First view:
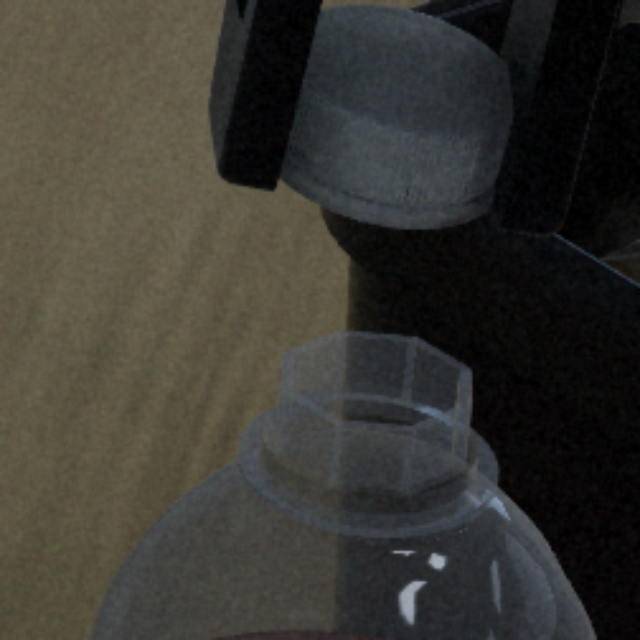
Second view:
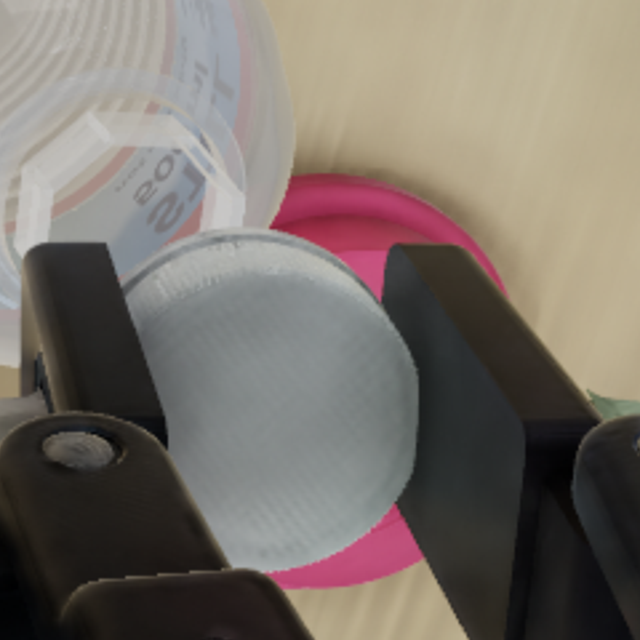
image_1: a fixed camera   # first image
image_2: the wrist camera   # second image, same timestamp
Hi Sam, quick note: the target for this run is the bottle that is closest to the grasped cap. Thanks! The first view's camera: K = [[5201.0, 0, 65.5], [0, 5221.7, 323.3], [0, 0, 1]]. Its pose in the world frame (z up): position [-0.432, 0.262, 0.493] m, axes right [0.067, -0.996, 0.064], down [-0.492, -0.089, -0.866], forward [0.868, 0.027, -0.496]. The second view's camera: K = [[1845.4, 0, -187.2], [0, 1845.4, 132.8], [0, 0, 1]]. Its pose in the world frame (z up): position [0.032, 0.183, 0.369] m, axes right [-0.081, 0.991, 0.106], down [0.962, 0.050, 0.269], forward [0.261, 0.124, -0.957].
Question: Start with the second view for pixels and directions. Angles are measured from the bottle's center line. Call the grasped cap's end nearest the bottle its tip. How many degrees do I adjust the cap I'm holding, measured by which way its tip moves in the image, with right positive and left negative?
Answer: -8°

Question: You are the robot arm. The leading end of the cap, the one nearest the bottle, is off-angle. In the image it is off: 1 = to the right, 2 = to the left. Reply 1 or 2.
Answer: 1

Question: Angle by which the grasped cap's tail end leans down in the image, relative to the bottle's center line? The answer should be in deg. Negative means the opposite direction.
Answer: -5

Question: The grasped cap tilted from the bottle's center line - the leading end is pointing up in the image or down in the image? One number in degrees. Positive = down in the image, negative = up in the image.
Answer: +5

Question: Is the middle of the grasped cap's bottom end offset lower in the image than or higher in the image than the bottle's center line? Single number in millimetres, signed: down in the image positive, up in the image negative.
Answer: +5.1

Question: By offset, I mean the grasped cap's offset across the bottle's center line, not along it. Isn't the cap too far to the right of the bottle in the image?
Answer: Yes

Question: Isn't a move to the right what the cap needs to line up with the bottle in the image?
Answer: No
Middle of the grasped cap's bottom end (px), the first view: (377, 157)
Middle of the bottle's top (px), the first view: (376, 380)
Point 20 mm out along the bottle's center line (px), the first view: (393, 228)
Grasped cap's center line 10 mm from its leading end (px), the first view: (398, 84)
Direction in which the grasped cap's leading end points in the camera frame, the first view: [-0.20, 0.81, 0.55]
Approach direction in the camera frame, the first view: [-0.06, 0.87, 0.50]
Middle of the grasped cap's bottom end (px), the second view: (236, 379)
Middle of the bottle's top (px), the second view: (138, 235)
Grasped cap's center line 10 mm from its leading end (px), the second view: (258, 416)
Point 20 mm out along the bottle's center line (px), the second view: (197, 303)
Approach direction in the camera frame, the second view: [-0.11, -0.27, 0.96]
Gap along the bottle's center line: 26.2 mm
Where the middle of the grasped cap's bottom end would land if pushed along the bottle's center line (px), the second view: (155, 280)
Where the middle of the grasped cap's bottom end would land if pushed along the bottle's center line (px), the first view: (356, 357)
